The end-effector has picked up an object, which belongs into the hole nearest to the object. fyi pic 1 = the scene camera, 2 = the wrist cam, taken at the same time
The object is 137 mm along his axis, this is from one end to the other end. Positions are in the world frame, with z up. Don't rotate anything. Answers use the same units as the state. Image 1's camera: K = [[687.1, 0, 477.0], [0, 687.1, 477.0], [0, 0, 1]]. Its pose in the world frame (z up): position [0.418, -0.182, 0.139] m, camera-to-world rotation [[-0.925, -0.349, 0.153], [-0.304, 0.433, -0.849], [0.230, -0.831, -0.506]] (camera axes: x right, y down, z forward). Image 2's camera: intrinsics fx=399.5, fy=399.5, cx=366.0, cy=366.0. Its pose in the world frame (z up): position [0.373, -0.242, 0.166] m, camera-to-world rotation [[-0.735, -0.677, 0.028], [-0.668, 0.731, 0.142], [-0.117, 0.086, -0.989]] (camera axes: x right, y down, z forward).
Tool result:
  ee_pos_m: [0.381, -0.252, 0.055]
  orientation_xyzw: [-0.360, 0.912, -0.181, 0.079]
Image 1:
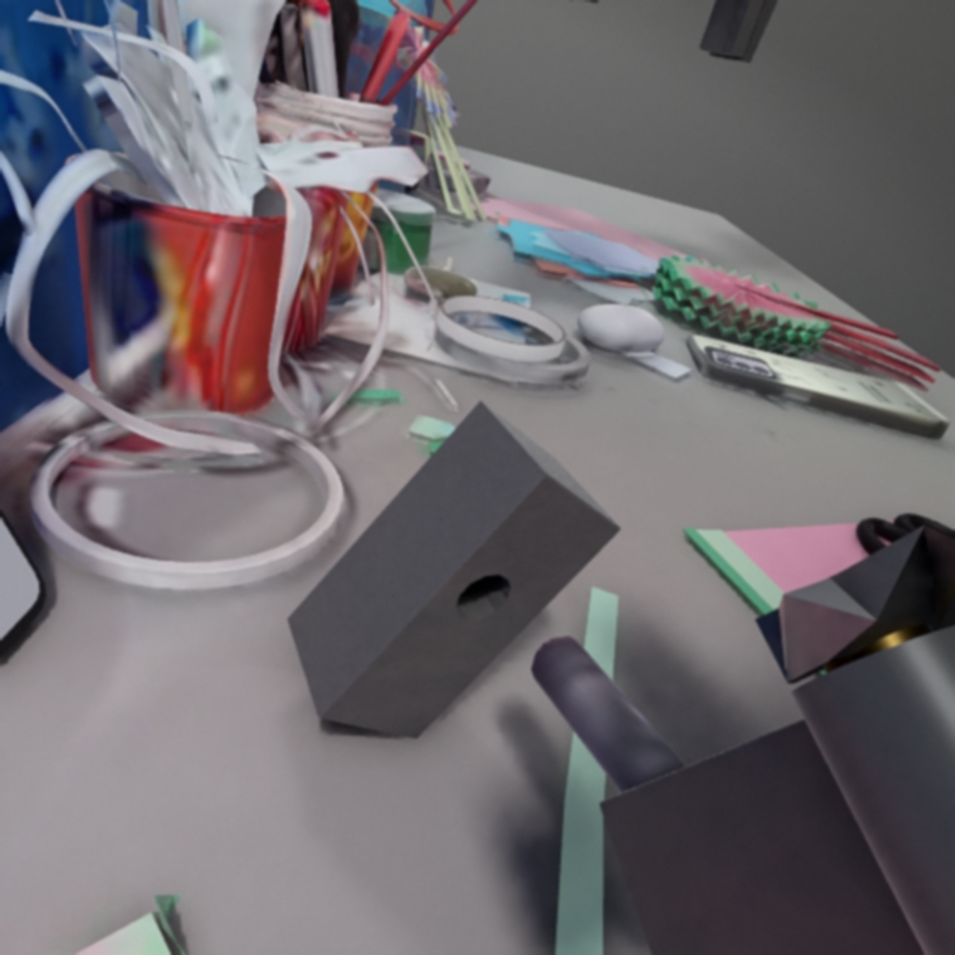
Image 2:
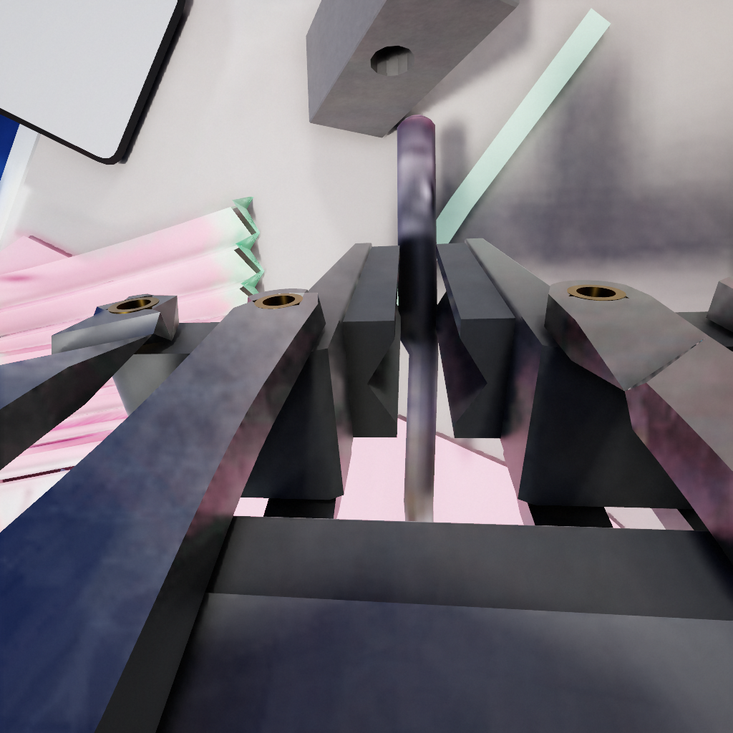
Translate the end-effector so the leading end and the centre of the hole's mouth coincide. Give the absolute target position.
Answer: [0.398, -0.260, 0.055]
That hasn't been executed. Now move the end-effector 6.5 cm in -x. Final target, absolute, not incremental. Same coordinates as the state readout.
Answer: [0.316, -0.252, 0.055]
